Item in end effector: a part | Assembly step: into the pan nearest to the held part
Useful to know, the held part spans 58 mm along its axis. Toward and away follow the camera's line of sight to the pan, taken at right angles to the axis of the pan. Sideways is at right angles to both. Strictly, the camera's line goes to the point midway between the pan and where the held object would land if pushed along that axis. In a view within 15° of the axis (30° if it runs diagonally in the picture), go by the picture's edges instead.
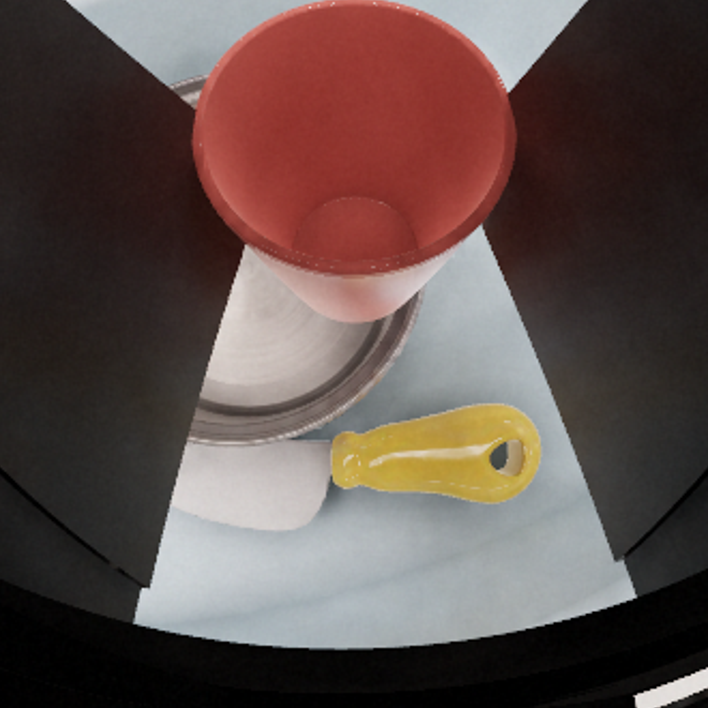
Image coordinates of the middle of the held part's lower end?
(355, 256)

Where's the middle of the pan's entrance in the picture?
(225, 241)

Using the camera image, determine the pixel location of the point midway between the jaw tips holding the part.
(353, 170)

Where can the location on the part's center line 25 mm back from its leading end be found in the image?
(354, 213)

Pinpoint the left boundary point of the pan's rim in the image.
(58, 299)

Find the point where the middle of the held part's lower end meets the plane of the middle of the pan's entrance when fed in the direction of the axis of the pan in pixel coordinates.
(354, 264)

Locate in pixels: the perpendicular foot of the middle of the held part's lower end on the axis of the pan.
(219, 232)

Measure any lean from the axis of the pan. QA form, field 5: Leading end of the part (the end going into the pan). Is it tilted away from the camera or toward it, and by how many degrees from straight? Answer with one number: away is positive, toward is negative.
-4°

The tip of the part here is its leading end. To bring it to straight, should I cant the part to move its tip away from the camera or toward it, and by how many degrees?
Tip away from the camera, 4°

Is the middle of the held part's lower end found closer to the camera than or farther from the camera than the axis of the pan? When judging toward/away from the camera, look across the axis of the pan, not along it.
closer
